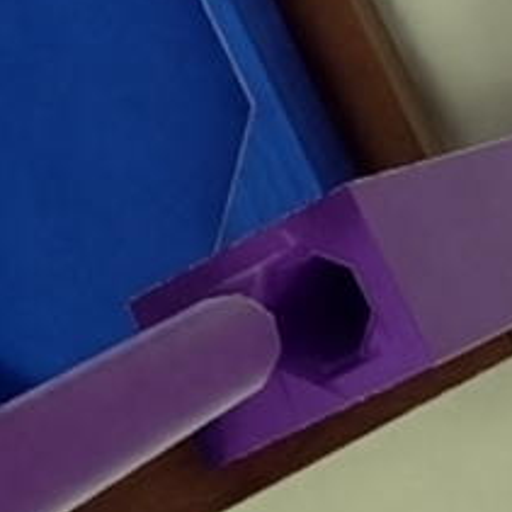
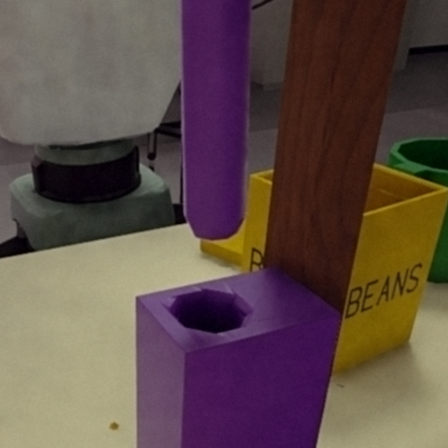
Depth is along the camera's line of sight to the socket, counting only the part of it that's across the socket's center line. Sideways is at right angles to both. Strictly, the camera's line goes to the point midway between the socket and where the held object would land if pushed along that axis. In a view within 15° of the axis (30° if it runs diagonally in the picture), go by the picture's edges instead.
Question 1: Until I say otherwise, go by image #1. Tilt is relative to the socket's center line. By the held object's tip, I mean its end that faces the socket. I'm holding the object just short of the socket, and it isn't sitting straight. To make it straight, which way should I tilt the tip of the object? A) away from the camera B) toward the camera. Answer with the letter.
B
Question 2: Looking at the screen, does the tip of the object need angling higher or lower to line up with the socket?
Lower
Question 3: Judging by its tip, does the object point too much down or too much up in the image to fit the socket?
up
